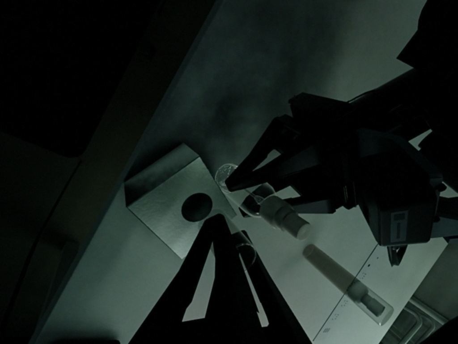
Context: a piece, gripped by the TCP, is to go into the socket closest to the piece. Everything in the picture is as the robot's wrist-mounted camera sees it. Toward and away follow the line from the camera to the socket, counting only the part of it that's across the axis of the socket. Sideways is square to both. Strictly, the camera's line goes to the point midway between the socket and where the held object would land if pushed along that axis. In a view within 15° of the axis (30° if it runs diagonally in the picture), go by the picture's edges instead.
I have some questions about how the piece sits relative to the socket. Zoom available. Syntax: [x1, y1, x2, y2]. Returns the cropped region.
[160, 160, 260, 260]
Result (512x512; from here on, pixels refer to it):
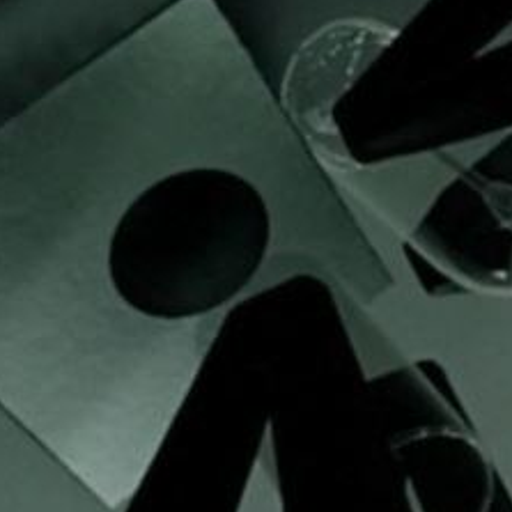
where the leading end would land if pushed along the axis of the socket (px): (215, 246)
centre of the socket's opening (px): (191, 245)
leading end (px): (272, 326)
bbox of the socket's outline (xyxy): [109, 168, 268, 318]
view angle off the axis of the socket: 35°
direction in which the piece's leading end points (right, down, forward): [-0.45, -0.32, 0.84]
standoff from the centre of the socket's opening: 24 mm

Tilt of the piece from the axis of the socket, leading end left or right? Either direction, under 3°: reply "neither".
neither

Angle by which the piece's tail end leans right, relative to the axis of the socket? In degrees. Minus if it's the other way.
0

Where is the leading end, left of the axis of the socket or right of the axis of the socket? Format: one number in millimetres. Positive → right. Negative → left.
3

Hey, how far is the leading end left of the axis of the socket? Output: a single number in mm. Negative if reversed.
-3

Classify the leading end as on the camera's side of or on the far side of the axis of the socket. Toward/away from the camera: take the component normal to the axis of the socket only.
far side
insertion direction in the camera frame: [-0.45, -0.34, 0.83]
